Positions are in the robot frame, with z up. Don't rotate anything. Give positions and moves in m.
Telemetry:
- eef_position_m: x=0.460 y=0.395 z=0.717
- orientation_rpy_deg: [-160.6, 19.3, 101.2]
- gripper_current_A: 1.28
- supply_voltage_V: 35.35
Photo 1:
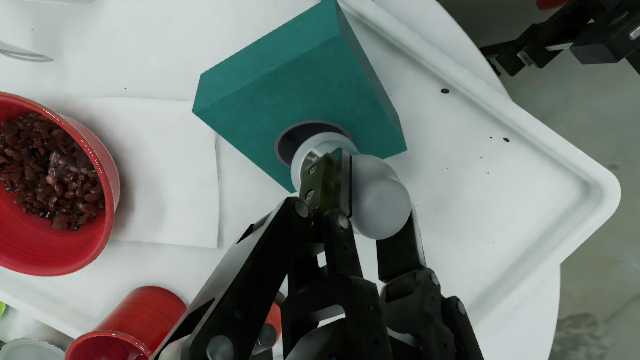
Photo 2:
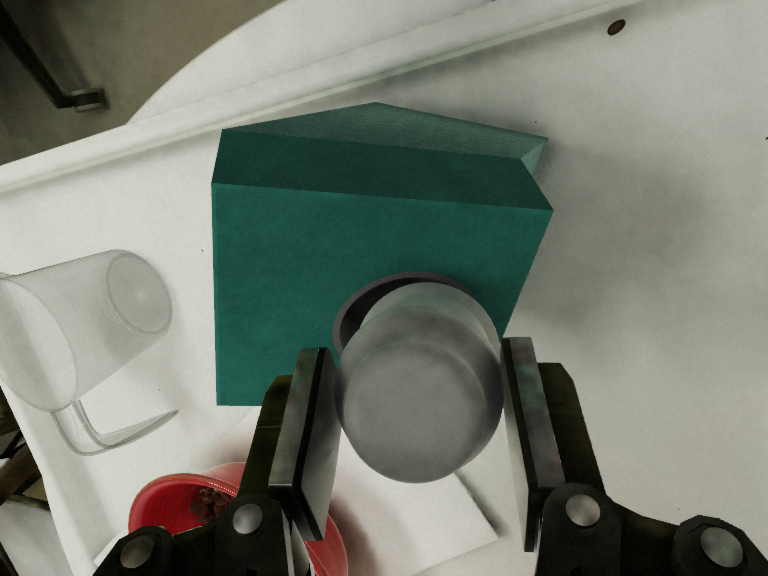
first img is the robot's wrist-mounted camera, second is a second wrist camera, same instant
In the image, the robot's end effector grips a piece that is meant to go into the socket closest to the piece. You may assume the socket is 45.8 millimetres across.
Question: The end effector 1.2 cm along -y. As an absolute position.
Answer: x=0.460 y=0.383 z=0.717
